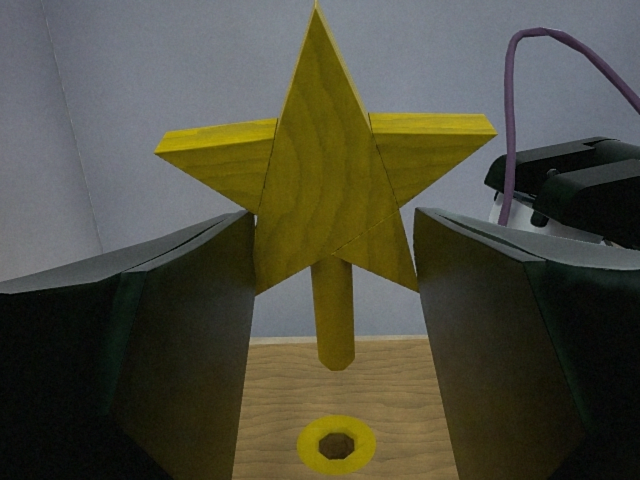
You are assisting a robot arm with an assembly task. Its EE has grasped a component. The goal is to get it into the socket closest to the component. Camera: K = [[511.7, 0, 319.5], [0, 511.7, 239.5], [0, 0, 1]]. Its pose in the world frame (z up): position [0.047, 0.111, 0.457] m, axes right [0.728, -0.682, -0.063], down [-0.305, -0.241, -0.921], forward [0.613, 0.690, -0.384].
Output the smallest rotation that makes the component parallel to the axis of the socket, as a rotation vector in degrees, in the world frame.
[-9, 8, 0]

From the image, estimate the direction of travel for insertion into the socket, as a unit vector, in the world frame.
[0.00, 0.00, -1.00]

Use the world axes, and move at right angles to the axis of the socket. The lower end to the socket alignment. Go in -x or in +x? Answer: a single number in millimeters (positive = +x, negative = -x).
-1.4

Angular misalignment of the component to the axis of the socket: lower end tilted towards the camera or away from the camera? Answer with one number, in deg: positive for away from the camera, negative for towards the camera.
12

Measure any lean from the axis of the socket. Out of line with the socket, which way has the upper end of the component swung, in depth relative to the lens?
Toward the lens

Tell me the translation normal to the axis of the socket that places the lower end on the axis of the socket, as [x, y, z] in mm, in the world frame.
[-1.4, 1.1, 0.0]
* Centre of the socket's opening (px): (336, 443)
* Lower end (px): (337, 360)
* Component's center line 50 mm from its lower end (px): (327, 207)
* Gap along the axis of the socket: 29.7 mm
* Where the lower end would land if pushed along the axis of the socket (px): (341, 442)
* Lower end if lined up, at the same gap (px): (330, 361)
